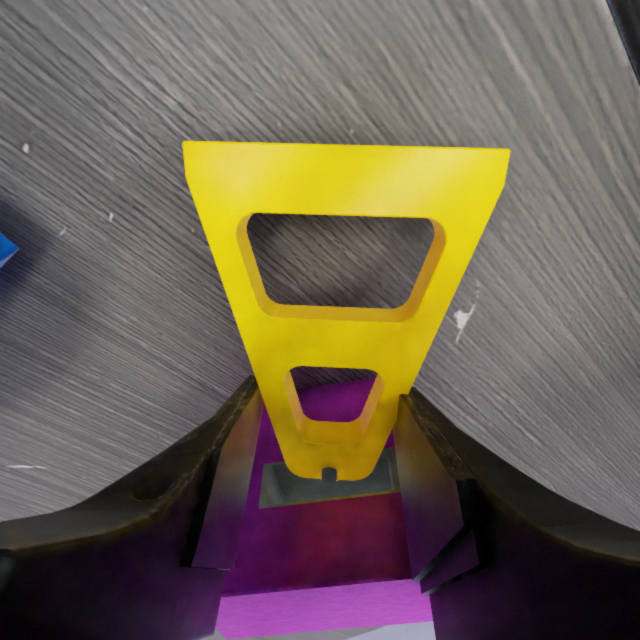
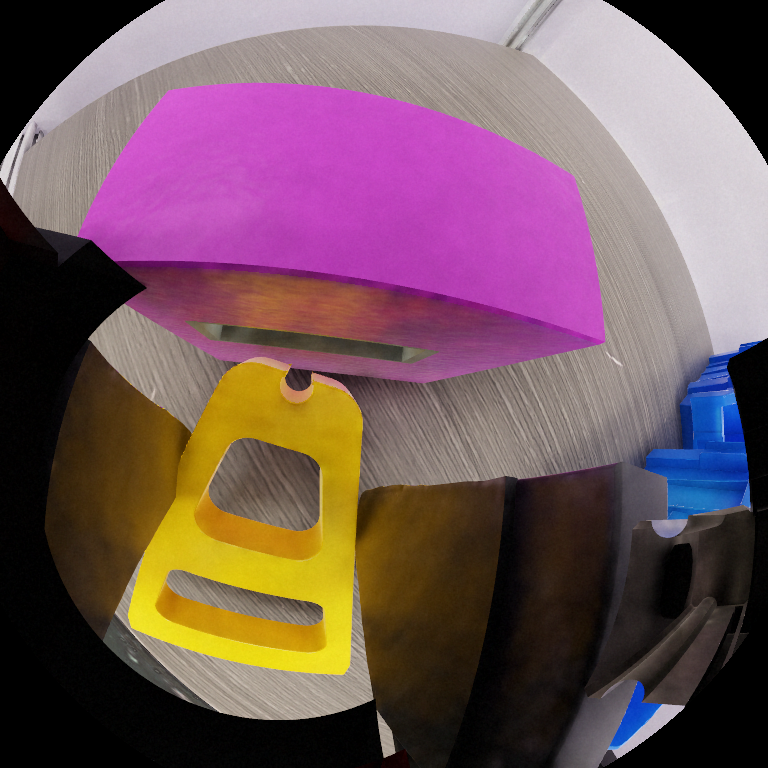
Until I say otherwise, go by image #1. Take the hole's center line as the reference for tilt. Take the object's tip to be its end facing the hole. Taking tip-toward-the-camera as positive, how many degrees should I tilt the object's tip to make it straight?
-11 degrees
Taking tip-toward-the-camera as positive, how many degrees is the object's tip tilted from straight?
11 degrees
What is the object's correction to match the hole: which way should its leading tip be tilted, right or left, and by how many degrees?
Right, 14 degrees
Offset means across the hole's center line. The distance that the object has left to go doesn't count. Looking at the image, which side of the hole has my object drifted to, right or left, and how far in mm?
Right, 1.4 mm
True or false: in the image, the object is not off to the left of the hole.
True
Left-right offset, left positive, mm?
-1.4 mm
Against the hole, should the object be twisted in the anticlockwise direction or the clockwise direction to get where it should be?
anticlockwise
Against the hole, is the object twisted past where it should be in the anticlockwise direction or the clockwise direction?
clockwise
